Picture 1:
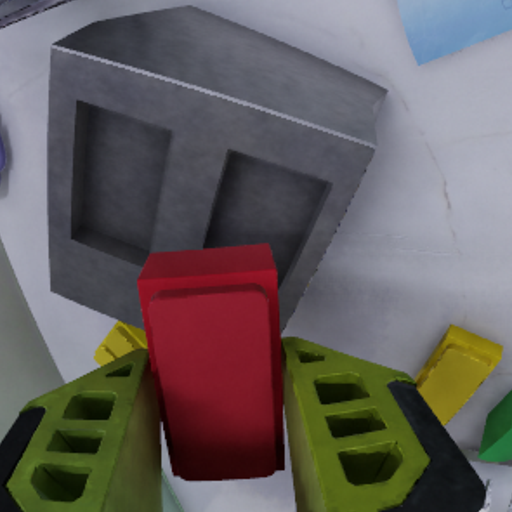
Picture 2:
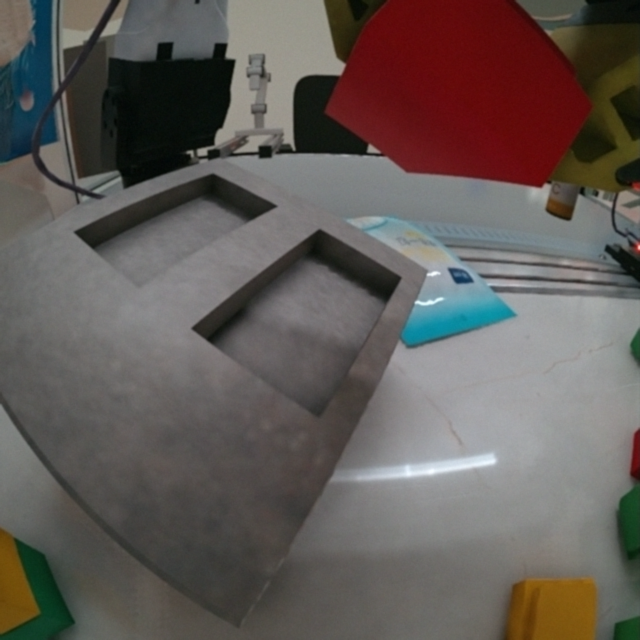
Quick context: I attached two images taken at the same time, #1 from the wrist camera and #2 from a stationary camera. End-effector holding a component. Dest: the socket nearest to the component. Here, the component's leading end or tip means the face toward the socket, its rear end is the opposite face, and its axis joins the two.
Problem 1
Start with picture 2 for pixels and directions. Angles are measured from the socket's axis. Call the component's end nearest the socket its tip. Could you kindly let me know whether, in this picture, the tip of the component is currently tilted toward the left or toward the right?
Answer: The tip is tilted toward the left.
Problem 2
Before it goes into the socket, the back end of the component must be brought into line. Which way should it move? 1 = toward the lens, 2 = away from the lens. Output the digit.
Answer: 1
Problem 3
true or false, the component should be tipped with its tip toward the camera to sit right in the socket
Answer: false
